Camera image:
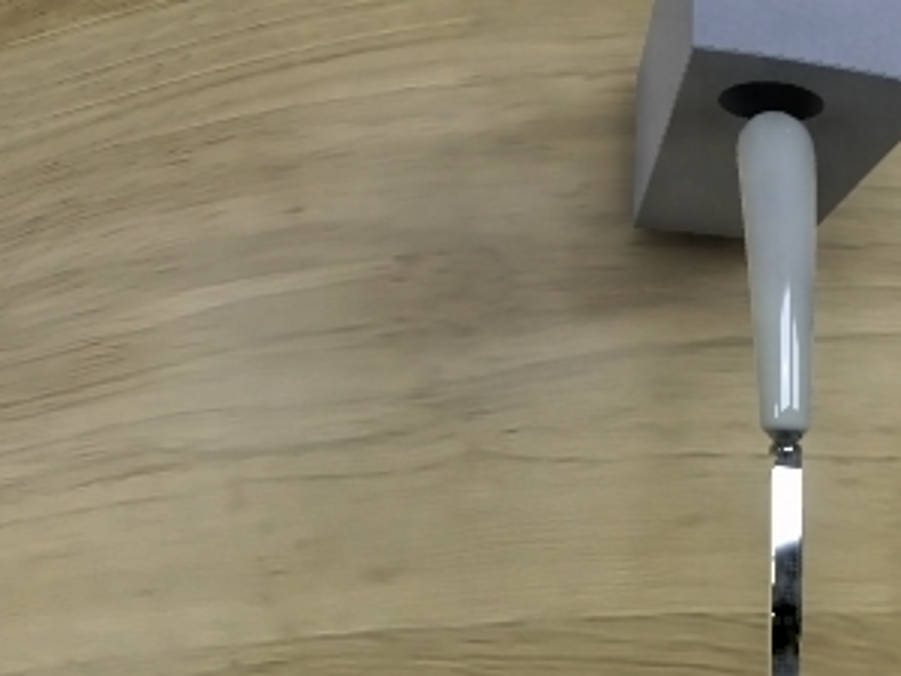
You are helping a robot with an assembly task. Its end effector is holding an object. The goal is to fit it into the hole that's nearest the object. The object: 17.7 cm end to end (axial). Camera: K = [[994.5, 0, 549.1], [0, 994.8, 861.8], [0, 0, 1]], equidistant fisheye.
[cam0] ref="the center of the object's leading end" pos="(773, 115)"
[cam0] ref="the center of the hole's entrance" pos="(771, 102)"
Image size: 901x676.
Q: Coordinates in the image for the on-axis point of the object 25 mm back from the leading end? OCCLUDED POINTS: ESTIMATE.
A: (780, 235)
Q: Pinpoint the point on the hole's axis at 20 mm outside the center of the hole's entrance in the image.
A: (770, 199)
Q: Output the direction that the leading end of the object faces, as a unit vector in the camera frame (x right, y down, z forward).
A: [0.01, -0.98, -0.22]
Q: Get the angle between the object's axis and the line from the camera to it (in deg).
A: 59.5
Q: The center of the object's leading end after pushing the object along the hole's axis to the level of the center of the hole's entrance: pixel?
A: (773, 99)
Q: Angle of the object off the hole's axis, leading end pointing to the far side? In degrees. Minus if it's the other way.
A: 5.6
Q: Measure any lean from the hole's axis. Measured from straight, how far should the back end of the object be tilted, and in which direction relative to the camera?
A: 5.6°, away from the camera
